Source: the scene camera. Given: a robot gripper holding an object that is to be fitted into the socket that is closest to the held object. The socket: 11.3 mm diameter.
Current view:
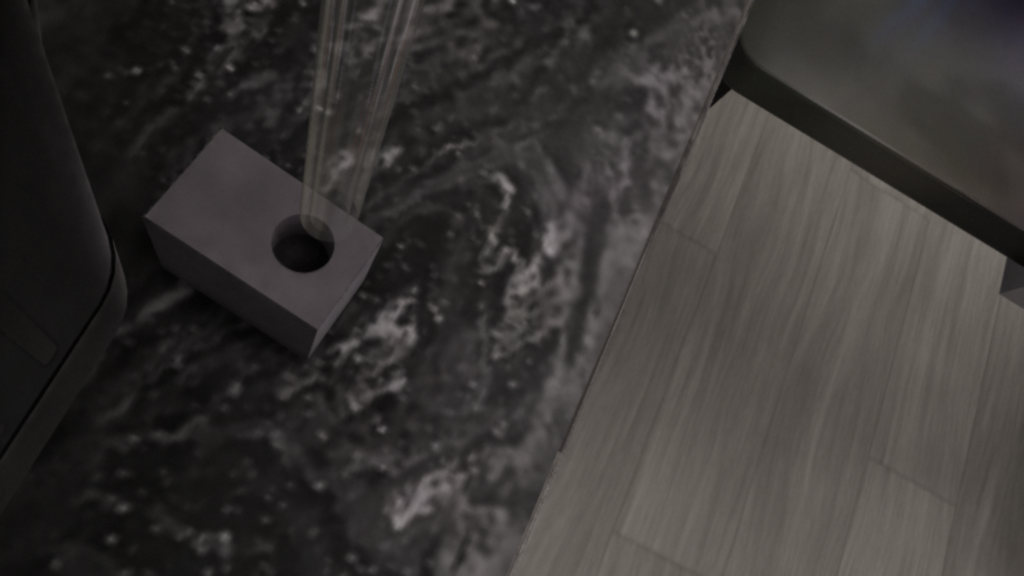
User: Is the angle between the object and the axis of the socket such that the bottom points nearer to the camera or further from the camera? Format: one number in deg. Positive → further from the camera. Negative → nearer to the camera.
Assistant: 0
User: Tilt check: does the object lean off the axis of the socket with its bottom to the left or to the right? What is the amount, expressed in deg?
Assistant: Right, 1°
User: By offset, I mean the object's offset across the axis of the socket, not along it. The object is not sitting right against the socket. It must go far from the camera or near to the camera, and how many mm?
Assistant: Near to the camera, by 3 mm.
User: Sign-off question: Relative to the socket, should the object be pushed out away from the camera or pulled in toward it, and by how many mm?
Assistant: In toward the camera, 3 mm
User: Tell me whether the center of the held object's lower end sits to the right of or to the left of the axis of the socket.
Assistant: Right
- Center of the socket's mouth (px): [303, 243]
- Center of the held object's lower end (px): [329, 214]
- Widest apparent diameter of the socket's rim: 63 px
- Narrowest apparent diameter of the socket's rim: 58 px
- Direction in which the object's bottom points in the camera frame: [-0.29, 0.26, 0.92]
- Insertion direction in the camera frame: [-0.30, 0.25, 0.92]
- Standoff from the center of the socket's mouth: 10 mm
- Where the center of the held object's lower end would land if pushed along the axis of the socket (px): [324, 233]
